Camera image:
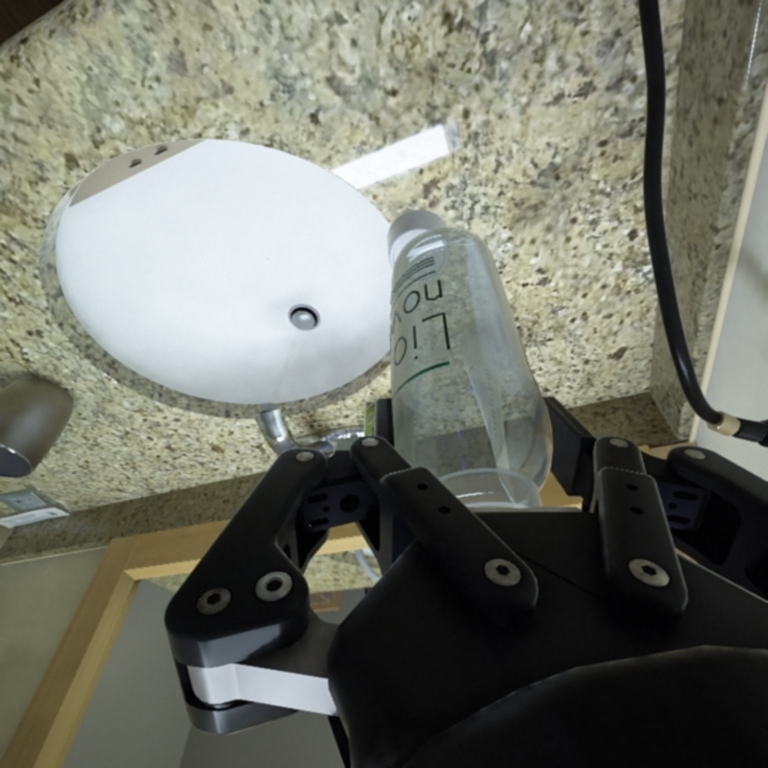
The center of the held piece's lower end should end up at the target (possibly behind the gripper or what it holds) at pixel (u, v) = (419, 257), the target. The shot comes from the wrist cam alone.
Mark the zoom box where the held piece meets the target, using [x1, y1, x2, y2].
[220, 150, 510, 440]
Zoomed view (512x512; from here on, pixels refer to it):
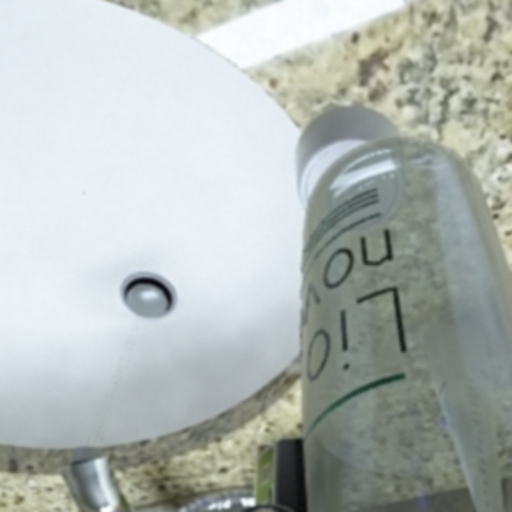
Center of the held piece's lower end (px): (392, 215)
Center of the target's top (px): (351, 189)
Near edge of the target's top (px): (345, 138)
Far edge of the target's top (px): (357, 235)
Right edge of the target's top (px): (405, 181)
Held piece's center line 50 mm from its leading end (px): (409, 324)
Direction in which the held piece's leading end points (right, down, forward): [0.00, -0.76, 0.65]
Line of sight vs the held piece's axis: 35.0 degrees
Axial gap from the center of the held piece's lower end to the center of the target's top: 5 mm
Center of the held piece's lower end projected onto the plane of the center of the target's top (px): (391, 206)
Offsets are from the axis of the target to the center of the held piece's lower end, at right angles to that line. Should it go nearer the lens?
Yes
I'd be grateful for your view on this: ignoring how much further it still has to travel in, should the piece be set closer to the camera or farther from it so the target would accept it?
closer
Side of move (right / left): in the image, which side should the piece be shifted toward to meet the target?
Left
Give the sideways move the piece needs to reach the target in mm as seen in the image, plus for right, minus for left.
-12 mm
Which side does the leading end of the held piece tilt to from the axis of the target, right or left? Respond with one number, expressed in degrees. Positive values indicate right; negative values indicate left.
-0.7
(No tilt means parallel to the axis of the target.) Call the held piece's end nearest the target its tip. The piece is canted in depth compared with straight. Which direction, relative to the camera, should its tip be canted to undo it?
Away from the camera
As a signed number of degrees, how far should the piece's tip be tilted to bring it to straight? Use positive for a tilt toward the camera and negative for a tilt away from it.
-4.2°
